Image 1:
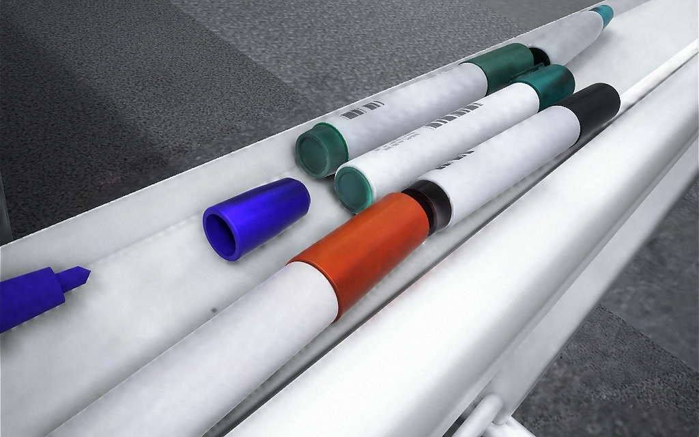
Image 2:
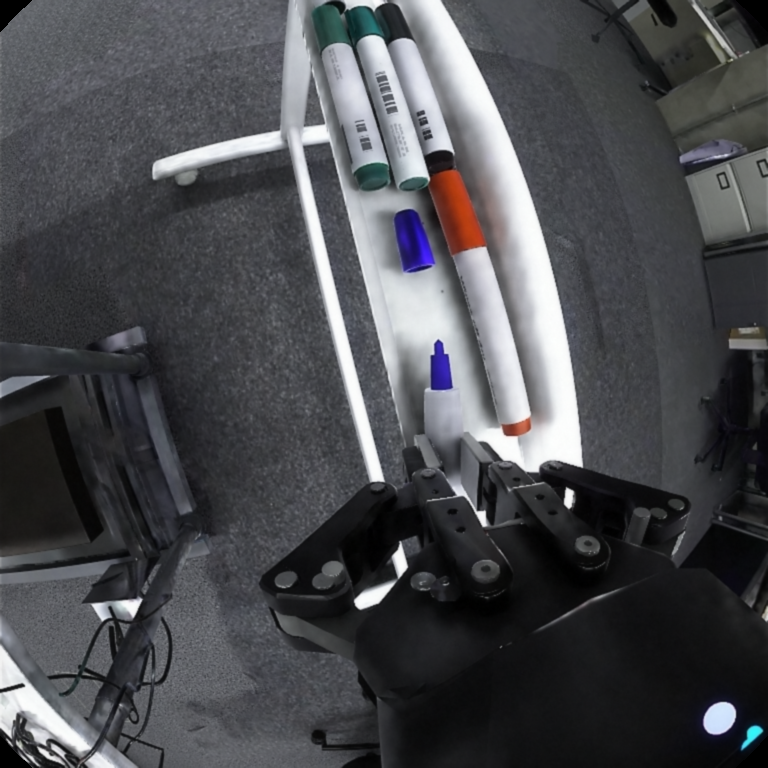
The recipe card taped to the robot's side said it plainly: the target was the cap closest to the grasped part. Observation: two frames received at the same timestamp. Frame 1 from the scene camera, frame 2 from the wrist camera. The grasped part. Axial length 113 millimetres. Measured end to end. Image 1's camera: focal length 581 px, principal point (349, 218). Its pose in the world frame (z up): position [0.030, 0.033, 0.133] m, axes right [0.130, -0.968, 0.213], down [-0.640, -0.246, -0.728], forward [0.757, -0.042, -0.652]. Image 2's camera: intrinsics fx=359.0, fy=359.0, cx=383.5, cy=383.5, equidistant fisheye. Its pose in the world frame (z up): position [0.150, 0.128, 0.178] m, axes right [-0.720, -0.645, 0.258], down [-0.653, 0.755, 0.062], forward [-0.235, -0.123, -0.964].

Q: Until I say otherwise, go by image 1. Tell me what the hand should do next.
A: Swing the grasped part's rear end 4.5° down in the image and 7.4° closer to the camera, pivoting on its leading end. Move the grasped part 6 mm down in the image and 4 mm farther from the camera. Then guide it straight in.
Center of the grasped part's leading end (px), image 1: (91, 270)
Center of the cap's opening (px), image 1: (220, 235)
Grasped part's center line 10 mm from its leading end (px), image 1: (41, 290)
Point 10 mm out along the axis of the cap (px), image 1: (187, 252)
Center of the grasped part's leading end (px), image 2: (438, 338)
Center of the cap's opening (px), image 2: (419, 268)
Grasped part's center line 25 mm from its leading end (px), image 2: (442, 394)
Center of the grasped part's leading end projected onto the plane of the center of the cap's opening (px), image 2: (420, 265)
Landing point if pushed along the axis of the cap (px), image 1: (216, 210)
